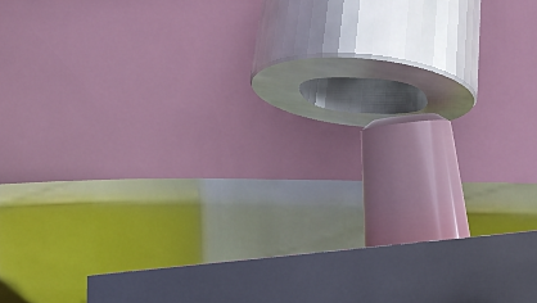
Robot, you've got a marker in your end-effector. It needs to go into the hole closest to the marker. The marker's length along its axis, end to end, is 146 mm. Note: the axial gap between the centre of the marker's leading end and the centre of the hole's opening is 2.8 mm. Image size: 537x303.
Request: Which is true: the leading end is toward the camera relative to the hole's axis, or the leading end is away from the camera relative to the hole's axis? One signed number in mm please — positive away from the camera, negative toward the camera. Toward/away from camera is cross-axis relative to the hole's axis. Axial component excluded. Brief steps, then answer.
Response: Leading end at [405, 118], hole at [363, 96]
Gap along the axis ≈ 2.8 mm
Pushed straight in, it lands at [406, 103]
Its miss has a component of 3.6 px away from the camera
Scale that way ≈ 1.69 px/mm
Offset = 3.6 / 1.69 = 2.1 mm
So: 2.1
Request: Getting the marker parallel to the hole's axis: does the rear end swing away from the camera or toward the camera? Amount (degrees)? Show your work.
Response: If it were straight, the marker would be seen about 74° from end-on
It's seen about 83° from end-on
Its rear end leans 83 - 74 = 9° away from the camera, so its leading end points toward the camera
So: 9 degrees toward
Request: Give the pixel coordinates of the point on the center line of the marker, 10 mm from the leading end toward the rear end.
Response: [411, 175]
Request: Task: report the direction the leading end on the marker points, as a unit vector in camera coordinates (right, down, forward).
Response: [-0.11, -0.96, 0.24]
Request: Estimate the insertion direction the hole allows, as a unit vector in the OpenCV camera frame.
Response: [0.06, -0.91, 0.40]
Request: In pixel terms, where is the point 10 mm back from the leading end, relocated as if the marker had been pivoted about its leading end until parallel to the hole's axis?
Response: [400, 174]
